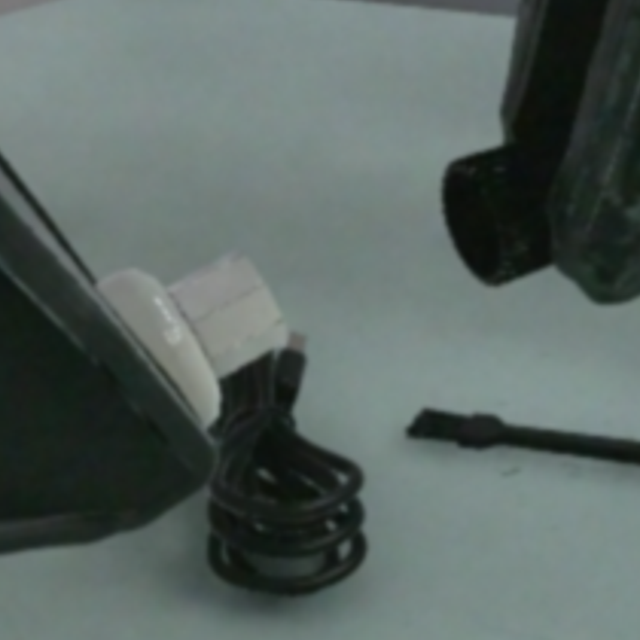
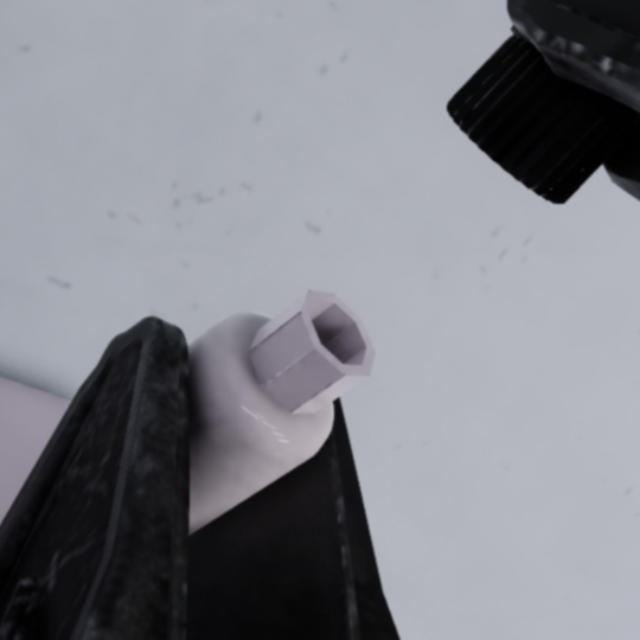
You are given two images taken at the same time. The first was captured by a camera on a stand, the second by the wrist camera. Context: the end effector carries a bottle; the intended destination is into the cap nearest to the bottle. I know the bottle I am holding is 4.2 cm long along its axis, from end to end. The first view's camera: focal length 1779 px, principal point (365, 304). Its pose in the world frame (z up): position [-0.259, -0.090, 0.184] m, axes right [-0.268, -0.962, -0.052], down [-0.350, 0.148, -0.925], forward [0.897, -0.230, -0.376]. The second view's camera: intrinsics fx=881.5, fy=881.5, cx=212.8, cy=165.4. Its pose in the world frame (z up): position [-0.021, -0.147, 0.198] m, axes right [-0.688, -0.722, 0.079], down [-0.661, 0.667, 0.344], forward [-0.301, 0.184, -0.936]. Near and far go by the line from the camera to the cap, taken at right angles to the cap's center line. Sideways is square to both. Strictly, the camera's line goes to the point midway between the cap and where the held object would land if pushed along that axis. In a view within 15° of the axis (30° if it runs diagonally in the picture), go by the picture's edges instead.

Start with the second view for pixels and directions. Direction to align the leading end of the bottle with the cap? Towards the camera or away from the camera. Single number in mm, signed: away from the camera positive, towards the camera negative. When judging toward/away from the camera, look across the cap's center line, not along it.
0

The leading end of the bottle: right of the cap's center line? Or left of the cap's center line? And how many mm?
0 mm

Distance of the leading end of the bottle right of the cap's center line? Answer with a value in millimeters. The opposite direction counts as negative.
0

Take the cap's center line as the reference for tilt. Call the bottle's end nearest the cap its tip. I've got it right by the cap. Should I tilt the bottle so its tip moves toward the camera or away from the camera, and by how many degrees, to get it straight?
Tip away from the camera, 10°

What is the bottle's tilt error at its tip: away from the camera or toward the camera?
The tip is off by 10° toward the camera.

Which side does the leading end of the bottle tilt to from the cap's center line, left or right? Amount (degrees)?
8° right

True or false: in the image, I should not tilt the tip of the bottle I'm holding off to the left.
False
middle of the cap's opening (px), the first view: (471, 225)
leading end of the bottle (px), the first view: (261, 294)
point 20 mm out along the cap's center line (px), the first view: (322, 276)
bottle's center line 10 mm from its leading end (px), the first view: (185, 337)
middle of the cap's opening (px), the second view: (502, 154)
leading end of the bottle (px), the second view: (338, 332)
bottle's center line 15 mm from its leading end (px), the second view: (256, 392)
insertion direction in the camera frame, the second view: [0.59, -0.73, -0.34]
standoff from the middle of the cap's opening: 28 mm
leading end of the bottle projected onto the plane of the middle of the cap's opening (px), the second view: (505, 157)
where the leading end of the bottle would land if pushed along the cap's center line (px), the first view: (472, 222)
